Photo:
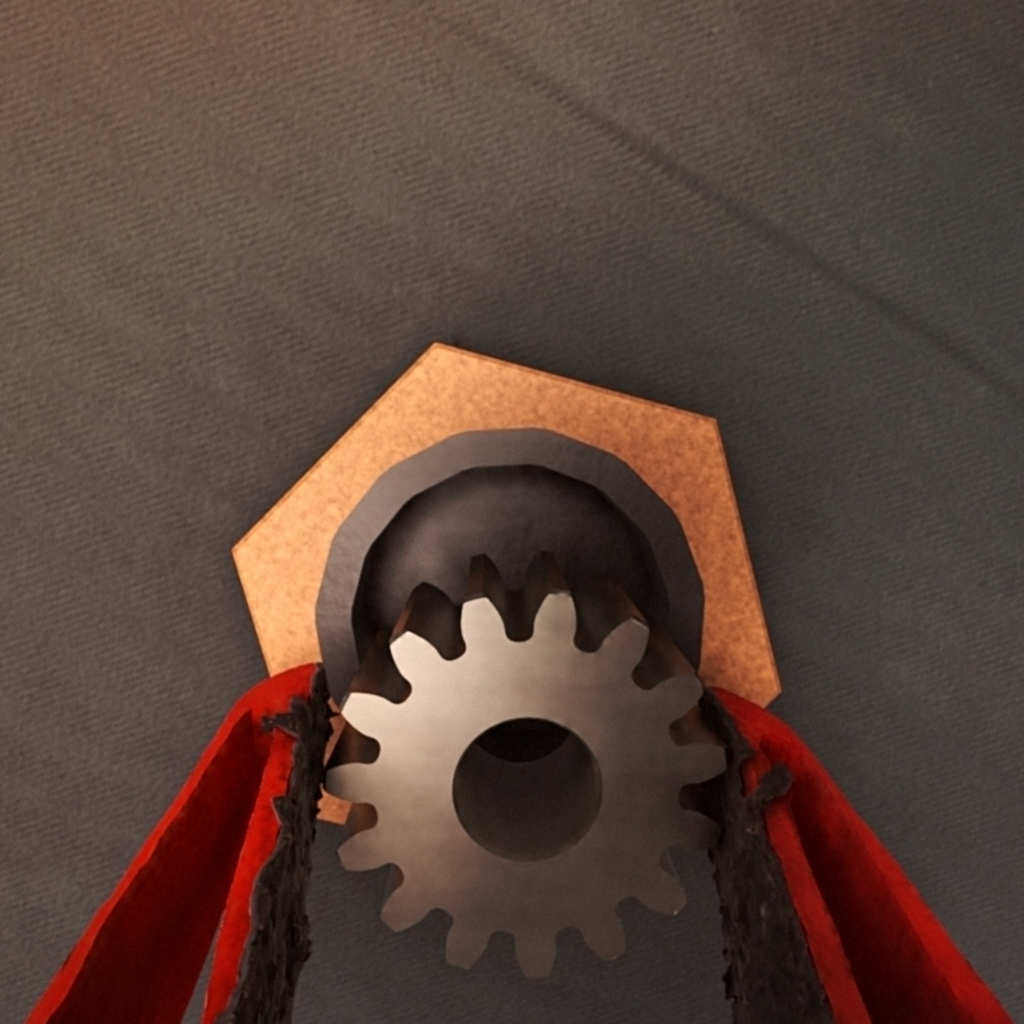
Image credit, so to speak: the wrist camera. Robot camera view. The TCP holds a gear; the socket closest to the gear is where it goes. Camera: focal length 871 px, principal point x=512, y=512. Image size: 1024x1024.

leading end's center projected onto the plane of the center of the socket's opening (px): x=518, y=689
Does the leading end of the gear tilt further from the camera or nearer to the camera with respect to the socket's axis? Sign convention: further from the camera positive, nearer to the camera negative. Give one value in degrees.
-0.7
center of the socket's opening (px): x=511, y=622
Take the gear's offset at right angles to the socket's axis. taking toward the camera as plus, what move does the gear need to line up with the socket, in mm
+9.7 mm
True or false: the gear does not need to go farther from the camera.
True
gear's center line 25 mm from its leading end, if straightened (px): x=529, y=784
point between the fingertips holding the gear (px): x=521, y=725
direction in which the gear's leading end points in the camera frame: [-0.02, -0.11, 0.99]
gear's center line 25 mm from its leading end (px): x=527, y=787
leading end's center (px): x=520, y=707
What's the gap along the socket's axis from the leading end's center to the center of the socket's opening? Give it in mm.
Hard to tell from nearly end-on: probably 0 to 11 mm. A look from the side would settle it.
